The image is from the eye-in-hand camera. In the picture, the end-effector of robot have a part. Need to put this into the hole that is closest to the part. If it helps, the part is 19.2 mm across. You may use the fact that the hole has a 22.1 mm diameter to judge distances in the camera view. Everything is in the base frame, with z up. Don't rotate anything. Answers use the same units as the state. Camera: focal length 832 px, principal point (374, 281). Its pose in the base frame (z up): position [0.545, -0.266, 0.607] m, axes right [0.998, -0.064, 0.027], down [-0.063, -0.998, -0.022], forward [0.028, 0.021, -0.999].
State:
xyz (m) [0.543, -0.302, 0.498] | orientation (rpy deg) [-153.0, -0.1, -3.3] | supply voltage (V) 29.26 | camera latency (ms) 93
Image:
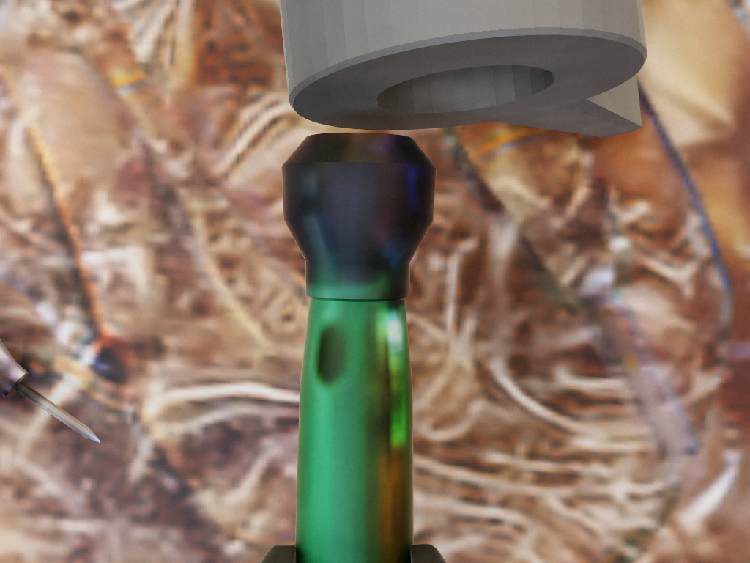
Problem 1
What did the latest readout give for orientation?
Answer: [-153.0, -0.1, -3.3]
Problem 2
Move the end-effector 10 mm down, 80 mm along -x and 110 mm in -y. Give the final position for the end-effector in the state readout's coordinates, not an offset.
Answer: [0.463, -0.412, 0.488]
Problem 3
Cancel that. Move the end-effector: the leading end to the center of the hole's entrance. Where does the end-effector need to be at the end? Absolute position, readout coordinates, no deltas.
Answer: [0.556, -0.297, 0.499]
